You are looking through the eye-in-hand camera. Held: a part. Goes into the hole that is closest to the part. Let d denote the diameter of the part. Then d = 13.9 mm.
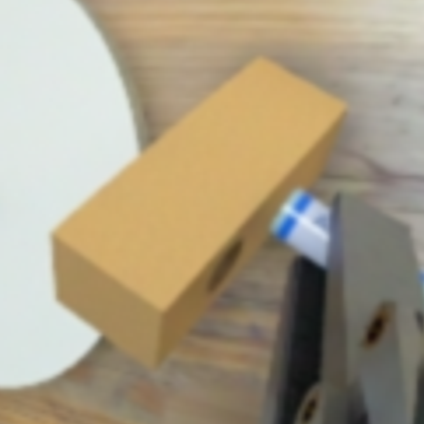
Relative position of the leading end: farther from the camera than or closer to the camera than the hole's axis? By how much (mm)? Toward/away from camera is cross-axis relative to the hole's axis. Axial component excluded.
Can't tell exactly from this view: probably between 17 mm closer and 2 mm farther. A closer look or another angle would help.
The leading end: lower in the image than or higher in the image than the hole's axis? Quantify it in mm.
higher, 22 mm
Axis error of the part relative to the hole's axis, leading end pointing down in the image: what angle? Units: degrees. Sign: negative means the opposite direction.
-2
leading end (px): (283, 209)
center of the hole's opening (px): (225, 266)
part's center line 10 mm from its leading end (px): (314, 229)
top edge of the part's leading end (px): (297, 187)
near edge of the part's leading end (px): (282, 206)
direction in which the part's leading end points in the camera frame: [-0.83, -0.55, 0.08]
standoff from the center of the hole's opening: 7 mm
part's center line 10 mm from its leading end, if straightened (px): (314, 228)
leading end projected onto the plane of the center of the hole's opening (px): (262, 196)
